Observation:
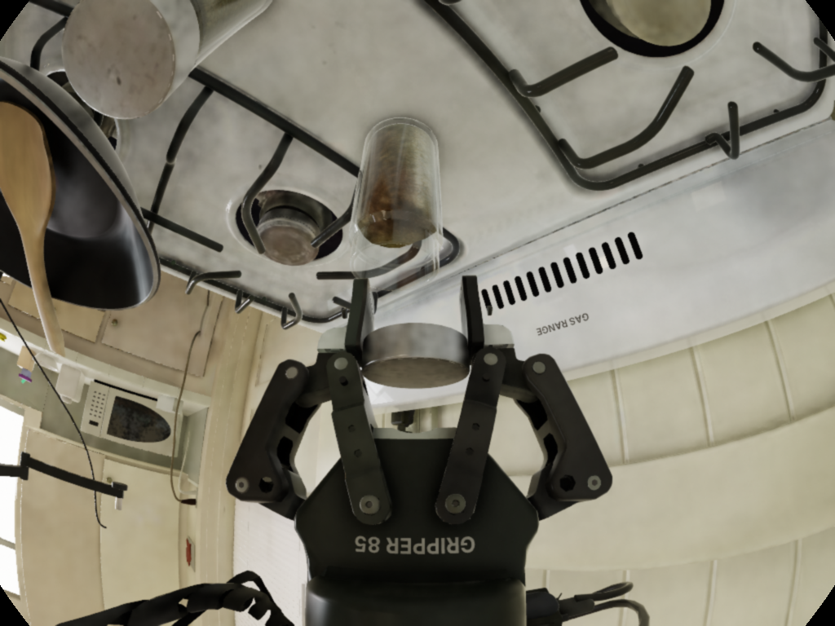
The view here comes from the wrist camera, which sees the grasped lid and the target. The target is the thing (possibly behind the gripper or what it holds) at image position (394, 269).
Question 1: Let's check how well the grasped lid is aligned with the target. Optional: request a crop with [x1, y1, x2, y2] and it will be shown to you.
[300, 180, 500, 380]
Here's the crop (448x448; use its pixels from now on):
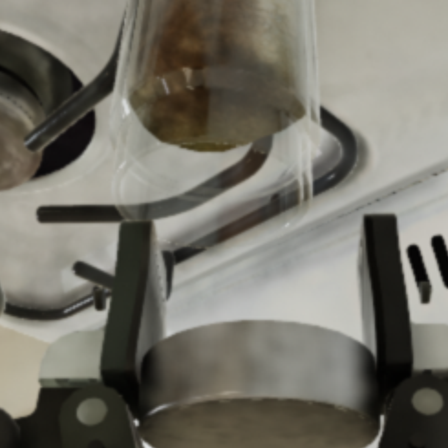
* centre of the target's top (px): (211, 199)
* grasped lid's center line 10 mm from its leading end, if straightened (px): (258, 418)

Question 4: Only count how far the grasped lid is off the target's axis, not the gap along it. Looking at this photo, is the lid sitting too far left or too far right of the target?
It's sitting too far right.

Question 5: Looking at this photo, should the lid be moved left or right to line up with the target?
It should be moved left.
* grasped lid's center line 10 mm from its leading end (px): (259, 418)
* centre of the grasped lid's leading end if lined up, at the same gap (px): (205, 341)
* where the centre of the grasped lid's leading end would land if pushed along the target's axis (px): (259, 235)
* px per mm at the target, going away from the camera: 2.9
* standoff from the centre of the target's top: 30 mm
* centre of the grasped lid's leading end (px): (258, 368)

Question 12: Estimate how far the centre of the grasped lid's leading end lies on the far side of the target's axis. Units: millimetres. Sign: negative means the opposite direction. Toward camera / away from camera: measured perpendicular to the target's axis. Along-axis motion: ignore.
13

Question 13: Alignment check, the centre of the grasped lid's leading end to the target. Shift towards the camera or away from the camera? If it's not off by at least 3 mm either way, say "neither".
towards
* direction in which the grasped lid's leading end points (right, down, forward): [0.00, -0.89, 0.46]
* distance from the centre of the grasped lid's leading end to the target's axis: 16 mm
